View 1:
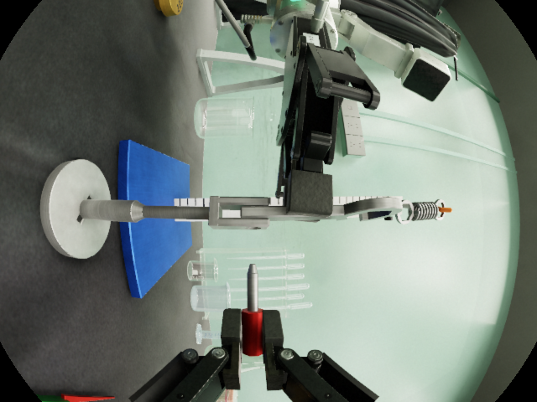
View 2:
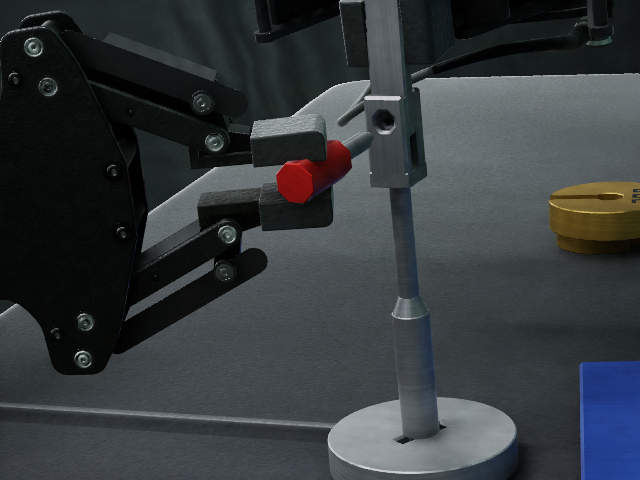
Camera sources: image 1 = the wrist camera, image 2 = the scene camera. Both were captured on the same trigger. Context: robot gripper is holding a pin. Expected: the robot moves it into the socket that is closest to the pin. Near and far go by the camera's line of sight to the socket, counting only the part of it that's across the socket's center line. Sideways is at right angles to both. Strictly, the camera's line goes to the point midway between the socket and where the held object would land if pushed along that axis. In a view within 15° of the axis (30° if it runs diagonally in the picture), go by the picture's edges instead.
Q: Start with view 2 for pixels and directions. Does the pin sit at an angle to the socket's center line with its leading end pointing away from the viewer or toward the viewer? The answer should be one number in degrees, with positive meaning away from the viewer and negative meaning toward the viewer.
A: 1
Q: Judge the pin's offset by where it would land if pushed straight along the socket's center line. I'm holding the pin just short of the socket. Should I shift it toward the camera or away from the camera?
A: I should shift it away from the camera.
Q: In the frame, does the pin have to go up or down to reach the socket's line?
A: It has to go up in the frame.
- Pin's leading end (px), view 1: (252, 263)
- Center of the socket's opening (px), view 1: (253, 227)
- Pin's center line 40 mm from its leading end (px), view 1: (253, 345)
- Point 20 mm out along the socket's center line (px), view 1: (253, 273)
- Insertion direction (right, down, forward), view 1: [-0.01, -0.96, 0.27]
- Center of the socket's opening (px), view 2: (384, 121)
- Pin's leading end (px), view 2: (369, 137)
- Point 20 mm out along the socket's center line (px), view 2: (351, 139)
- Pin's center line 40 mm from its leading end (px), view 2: (301, 179)
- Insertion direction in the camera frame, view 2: [0.46, -0.30, 0.83]
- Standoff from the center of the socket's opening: 0.0159 m
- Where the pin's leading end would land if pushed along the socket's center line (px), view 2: (394, 122)
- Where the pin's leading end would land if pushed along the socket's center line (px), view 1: (252, 228)
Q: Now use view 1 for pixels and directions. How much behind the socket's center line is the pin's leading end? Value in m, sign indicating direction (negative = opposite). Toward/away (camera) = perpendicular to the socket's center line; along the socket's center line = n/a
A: 0.0032
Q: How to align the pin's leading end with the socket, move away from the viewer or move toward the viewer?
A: Toward
